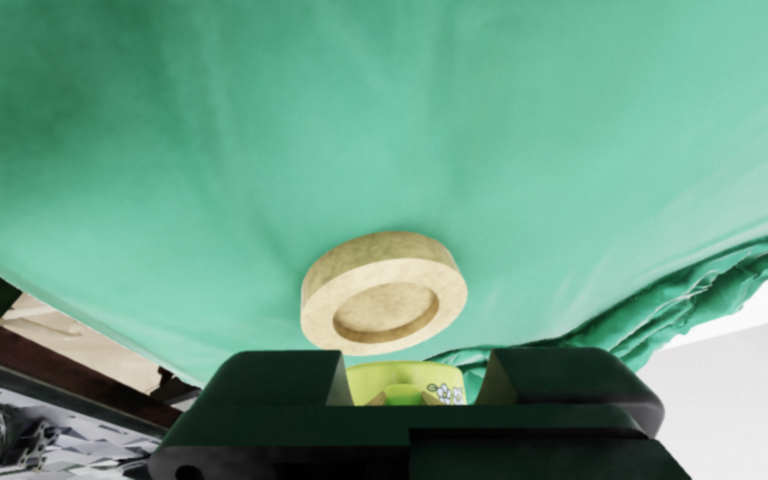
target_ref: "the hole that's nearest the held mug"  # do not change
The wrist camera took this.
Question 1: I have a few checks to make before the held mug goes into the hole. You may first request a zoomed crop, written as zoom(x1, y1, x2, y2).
zoom(280, 240, 490, 450)
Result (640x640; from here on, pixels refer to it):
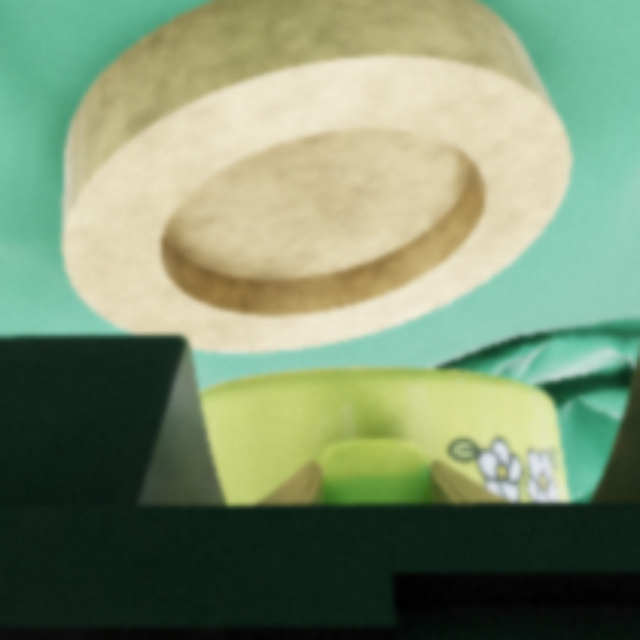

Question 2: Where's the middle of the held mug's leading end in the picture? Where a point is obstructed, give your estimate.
[367, 402]

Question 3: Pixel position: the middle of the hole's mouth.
[327, 233]

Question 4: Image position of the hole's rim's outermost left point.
[165, 272]

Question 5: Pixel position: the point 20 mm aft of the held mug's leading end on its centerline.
[370, 502]

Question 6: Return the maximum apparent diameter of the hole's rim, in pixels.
331 px

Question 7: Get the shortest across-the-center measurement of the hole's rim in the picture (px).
175 px

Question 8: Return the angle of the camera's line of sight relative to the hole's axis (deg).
60°

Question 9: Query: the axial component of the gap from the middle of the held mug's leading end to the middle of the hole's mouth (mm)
47.3 mm

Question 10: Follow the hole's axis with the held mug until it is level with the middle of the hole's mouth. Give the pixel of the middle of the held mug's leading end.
[326, 224]

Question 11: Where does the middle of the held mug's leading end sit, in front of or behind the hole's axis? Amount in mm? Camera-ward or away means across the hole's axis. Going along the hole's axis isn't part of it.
in front, 4.4 mm

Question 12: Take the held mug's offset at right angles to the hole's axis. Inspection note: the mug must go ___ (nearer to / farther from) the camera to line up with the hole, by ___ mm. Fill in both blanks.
Farther from, 4.4 mm

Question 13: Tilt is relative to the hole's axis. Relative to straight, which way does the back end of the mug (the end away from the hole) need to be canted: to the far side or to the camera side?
Camera side
